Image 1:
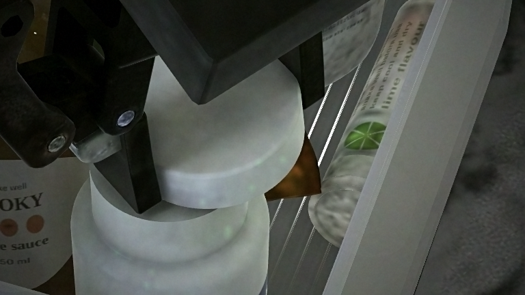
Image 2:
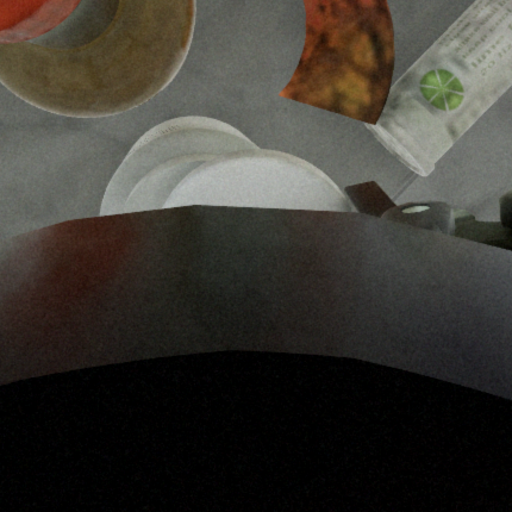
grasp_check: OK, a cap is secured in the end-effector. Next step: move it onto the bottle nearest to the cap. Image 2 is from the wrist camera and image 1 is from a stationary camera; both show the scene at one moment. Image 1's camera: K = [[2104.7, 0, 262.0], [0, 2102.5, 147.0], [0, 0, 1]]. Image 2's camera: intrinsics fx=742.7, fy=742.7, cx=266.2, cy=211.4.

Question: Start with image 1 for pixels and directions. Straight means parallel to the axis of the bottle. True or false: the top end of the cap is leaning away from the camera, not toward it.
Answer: False
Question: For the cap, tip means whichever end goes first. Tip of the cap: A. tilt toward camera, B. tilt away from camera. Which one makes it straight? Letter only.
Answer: A
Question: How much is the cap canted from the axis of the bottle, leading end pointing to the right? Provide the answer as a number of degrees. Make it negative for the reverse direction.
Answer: 5
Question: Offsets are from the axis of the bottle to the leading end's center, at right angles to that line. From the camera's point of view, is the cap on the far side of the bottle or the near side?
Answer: The far side
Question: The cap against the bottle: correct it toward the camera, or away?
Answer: toward the camera
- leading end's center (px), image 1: (212, 135)
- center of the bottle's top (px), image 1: (168, 159)
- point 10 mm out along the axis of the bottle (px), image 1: (168, 134)
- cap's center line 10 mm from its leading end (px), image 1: (209, 110)
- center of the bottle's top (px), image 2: (202, 247)
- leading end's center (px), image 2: (256, 250)
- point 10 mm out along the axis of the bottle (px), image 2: (203, 257)
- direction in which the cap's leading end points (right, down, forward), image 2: [0.00, -0.19, 0.98]
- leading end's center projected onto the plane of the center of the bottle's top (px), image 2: (255, 247)
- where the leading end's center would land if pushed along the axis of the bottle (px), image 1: (212, 144)
